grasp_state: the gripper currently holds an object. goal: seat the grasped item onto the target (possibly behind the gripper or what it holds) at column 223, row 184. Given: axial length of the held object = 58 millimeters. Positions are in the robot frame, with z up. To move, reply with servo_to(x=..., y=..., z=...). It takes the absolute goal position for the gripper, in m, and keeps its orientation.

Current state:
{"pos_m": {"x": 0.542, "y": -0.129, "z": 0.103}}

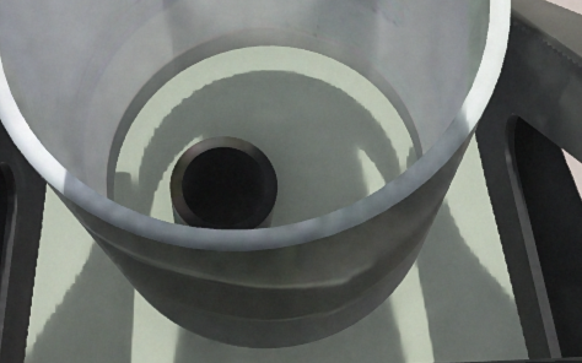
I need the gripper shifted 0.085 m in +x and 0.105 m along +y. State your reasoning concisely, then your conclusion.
Now at {"x": 0.542, "y": -0.129, "z": 0.103}
Move by {"x": 0.085, "y": 0.105, "z": 0.000}
x: 0.542 + 0.085 = 0.627
y: -0.129 + 0.105 = -0.024
z: 0.103 + 0.000 = 0.103
Answer: servo_to(x=0.627, y=-0.024, z=0.103)
